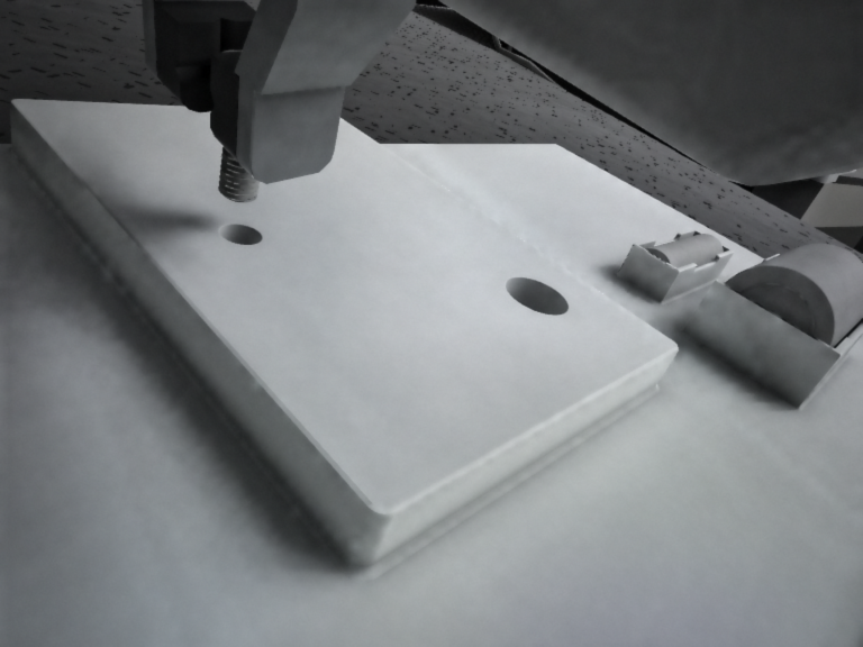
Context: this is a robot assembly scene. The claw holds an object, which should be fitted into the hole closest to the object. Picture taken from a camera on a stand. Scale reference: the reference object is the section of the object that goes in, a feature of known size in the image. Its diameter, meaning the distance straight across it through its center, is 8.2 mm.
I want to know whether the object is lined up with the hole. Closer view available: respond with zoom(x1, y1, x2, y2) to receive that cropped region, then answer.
zoom(160, 150, 280, 270)
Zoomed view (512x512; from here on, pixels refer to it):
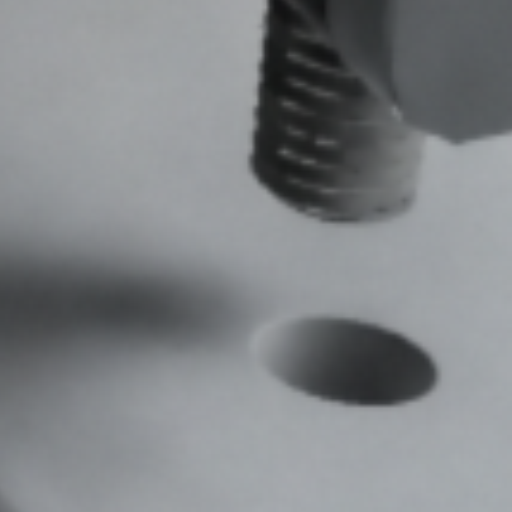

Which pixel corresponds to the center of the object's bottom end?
(334, 182)

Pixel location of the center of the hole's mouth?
(346, 358)

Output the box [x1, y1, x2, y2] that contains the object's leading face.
[249, 138, 417, 228]

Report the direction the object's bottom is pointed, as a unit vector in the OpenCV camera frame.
[-0.29, 0.74, 0.61]

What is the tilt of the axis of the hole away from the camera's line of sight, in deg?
62.1°

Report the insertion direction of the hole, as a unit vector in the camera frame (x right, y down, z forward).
[-0.30, 0.80, 0.52]

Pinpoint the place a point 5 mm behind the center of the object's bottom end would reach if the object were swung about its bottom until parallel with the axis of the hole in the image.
(348, 90)

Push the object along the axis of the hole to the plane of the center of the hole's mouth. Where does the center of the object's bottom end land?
(311, 331)

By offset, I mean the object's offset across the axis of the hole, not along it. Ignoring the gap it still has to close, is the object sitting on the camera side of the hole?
No

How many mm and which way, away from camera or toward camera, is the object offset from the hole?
2 mm away from the camera.

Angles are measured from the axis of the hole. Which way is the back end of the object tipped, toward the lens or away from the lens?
Toward the lens

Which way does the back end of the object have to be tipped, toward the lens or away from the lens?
Away from the lens
